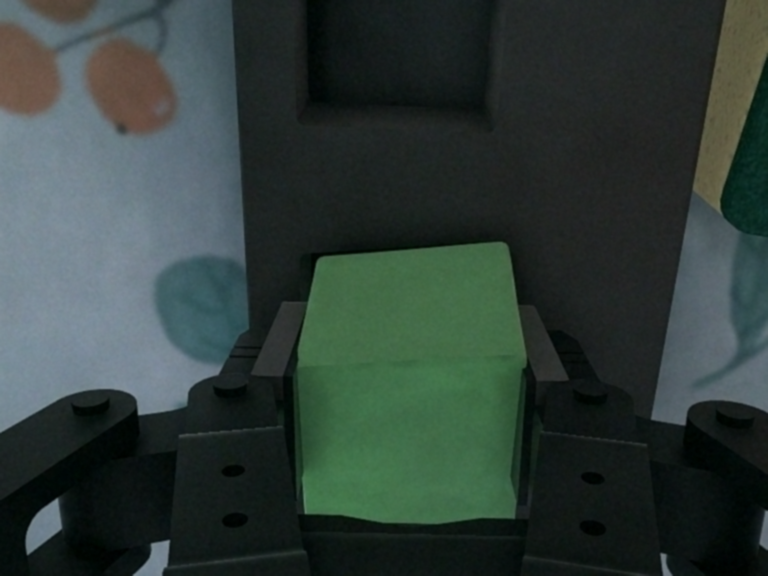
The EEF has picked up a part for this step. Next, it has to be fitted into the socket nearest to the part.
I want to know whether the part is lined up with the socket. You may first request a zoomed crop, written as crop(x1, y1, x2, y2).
crop(120, 70, 570, 520)
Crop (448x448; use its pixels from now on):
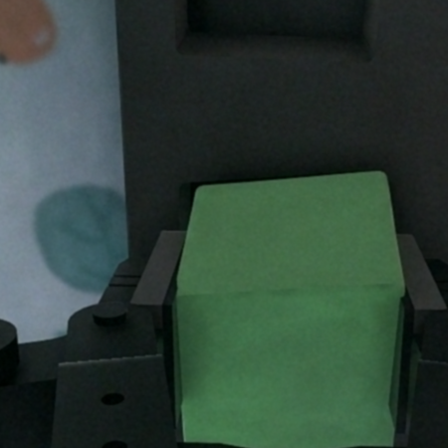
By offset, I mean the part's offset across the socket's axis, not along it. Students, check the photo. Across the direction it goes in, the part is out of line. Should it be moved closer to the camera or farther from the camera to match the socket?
Farther
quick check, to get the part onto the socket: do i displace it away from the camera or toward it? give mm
away from the camera, 2.5 mm
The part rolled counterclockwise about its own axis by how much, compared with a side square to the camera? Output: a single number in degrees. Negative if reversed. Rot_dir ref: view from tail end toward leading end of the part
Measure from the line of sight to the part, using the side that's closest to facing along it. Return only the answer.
-1
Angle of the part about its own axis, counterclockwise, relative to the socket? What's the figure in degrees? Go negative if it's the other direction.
1
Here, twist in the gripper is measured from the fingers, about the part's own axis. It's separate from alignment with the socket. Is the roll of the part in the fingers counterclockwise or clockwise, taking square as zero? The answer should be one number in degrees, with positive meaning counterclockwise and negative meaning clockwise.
1
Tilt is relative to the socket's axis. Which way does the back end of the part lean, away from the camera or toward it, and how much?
Away from the camera, 6 degrees.
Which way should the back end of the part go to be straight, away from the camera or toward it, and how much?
Toward the camera, 6 degrees.
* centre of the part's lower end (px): x=289, y=250
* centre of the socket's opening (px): x=270, y=254
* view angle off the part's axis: 32°
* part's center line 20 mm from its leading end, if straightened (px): x=291, y=298
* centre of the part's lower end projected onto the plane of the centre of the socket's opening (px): x=289, y=244
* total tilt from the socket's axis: 6°
